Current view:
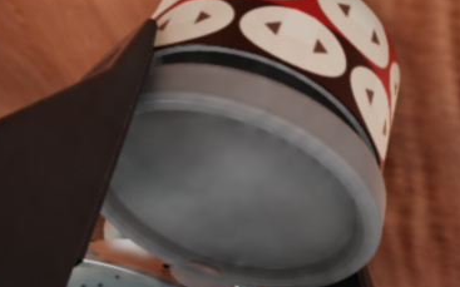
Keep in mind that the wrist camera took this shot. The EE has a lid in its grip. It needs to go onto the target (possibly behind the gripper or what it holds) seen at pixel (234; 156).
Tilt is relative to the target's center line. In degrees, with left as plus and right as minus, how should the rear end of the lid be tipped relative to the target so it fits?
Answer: +2°

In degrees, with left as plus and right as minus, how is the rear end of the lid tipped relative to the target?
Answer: -2°

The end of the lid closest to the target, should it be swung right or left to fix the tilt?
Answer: It should be swung right.

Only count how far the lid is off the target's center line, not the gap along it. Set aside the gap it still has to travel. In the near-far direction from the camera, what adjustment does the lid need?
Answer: Move it nearer the camera.

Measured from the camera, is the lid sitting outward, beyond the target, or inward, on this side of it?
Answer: Outward

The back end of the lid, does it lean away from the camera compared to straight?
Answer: Yes

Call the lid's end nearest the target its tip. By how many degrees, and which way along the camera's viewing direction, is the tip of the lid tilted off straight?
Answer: 2° toward the camera

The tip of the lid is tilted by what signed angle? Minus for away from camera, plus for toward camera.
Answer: +2°
